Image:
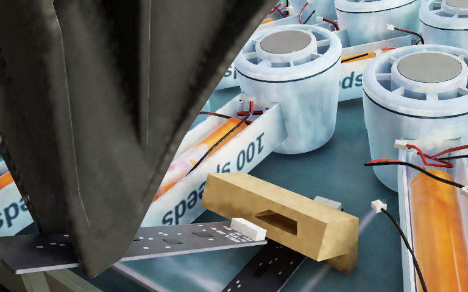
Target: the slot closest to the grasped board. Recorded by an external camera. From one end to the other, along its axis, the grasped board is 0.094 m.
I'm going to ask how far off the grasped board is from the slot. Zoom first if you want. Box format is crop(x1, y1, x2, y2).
crop(100, 72, 320, 292)
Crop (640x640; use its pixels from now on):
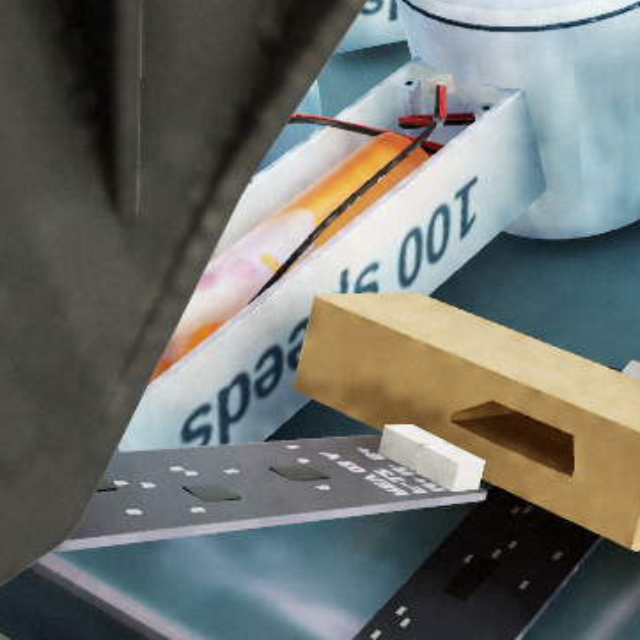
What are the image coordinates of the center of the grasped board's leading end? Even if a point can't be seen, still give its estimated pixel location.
(435, 452)
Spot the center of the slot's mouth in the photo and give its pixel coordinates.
(513, 430)
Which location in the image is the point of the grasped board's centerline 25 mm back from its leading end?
(295, 464)
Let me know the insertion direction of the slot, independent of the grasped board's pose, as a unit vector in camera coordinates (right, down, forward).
[0.62, 0.03, 0.79]
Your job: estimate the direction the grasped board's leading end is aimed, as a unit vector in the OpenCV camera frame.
[0.67, 0.06, 0.74]
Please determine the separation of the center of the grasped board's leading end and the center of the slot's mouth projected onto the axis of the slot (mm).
13
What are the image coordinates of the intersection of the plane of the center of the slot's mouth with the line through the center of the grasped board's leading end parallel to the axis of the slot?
(493, 443)
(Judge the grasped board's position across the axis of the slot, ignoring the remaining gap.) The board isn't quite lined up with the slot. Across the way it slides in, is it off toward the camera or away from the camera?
away
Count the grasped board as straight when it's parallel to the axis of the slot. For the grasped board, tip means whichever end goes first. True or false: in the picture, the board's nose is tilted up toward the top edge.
False
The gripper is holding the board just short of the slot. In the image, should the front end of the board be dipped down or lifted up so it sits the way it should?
up
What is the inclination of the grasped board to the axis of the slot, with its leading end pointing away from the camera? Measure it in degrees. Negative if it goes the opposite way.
-4
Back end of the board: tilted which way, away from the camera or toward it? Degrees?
Away from the camera, 4°
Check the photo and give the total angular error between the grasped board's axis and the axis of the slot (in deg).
5
